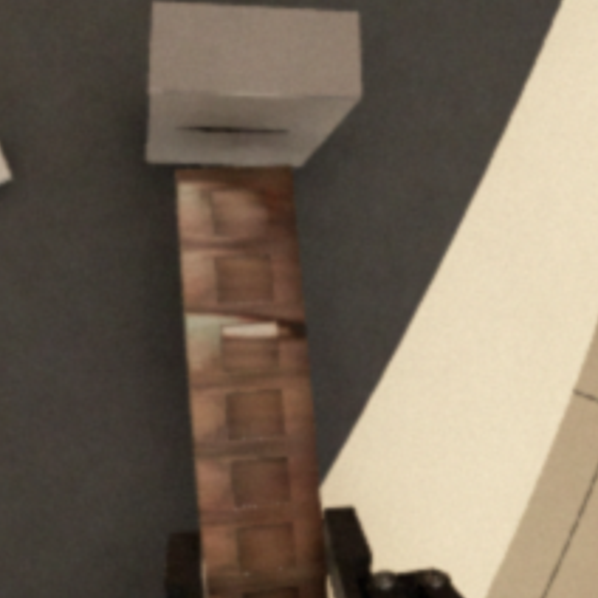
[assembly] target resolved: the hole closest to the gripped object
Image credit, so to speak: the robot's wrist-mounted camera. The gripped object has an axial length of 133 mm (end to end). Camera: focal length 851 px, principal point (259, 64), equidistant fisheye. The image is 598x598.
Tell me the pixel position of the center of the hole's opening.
(233, 130)
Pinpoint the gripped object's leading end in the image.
(233, 167)
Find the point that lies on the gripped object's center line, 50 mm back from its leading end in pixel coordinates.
(249, 377)
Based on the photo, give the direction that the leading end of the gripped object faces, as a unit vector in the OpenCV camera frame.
[-0.08, -0.94, 0.34]
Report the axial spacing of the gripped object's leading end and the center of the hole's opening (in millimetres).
9.8 mm
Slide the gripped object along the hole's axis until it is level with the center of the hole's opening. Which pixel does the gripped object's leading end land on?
(233, 127)
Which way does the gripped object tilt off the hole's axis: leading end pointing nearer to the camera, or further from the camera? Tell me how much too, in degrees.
Further, 1°
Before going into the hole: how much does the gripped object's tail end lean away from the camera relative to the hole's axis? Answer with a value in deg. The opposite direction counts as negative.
-1
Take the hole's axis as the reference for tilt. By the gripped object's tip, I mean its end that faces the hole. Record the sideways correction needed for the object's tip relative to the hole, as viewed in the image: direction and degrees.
Right, 4°
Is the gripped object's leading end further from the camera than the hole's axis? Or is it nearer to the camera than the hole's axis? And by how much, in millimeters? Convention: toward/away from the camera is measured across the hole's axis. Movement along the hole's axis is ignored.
Hard to tell from this view: somewhere between 5.0 mm nearer and 7.0 mm further. I'd look again from closer, or from another side.
